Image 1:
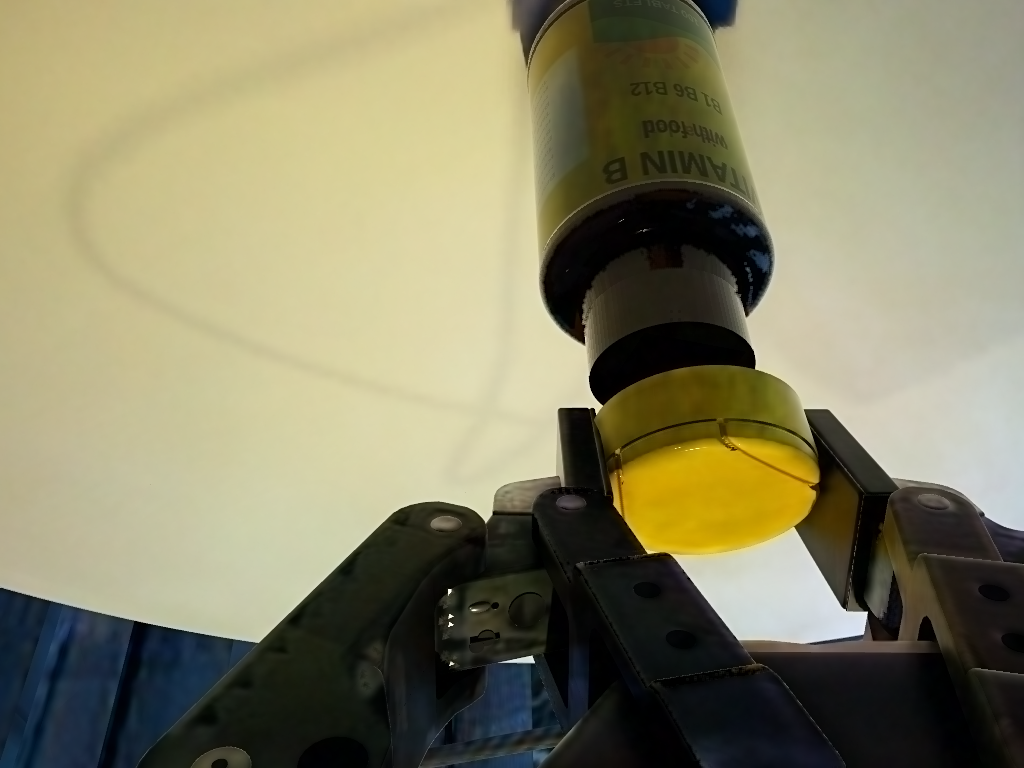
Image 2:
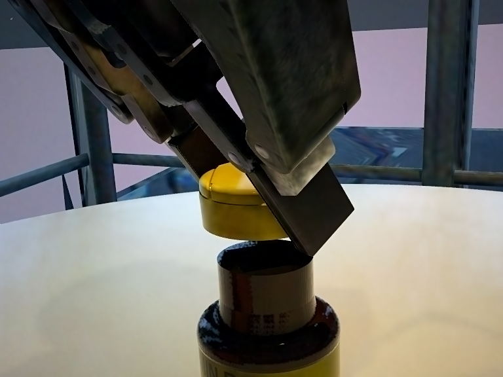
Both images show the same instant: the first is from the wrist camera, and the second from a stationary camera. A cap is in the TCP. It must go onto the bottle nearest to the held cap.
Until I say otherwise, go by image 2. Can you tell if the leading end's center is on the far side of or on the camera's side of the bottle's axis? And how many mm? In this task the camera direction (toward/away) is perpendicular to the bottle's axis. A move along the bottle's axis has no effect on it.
far side, 3.4 mm

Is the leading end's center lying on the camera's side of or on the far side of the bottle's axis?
far side

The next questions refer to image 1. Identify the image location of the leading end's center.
(695, 429)

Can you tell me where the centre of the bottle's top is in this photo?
(671, 375)

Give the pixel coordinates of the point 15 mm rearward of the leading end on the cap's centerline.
(706, 499)

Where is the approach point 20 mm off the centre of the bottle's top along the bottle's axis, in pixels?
(686, 463)

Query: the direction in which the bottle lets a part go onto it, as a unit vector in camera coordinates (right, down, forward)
[-0.02, -0.81, 0.59]

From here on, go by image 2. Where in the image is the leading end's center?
(261, 219)

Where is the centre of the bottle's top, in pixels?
(264, 255)

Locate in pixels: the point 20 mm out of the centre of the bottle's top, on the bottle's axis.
(262, 198)

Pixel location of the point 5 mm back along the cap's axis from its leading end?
(260, 205)

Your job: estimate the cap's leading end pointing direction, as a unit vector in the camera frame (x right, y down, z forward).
[0.05, 0.96, 0.27]

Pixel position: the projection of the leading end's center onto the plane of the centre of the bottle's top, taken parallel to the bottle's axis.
(262, 252)

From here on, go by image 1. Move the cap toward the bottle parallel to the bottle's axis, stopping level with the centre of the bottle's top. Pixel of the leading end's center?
(686, 379)
